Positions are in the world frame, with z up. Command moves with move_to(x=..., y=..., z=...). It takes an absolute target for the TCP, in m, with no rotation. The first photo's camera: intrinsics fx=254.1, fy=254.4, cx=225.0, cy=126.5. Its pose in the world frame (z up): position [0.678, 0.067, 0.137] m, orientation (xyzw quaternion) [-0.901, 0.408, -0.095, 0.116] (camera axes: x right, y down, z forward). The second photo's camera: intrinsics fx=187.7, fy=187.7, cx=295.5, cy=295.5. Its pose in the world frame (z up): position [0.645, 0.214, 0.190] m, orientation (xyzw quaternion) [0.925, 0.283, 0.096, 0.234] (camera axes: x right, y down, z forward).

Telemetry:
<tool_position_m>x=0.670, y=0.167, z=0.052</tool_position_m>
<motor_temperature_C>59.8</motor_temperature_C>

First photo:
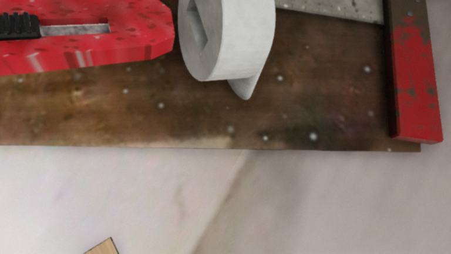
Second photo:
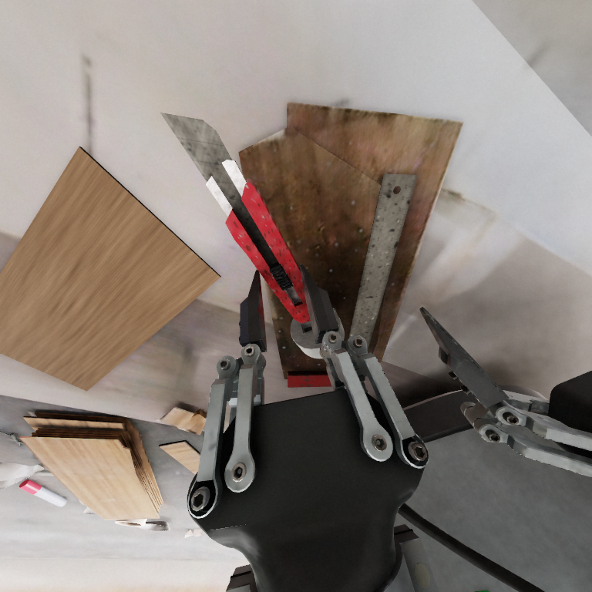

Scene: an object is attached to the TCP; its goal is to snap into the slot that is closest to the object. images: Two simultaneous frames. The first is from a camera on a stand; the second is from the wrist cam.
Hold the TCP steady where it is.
move_to(x=0.670, y=0.167, z=0.052)
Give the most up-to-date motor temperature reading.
59.8 C
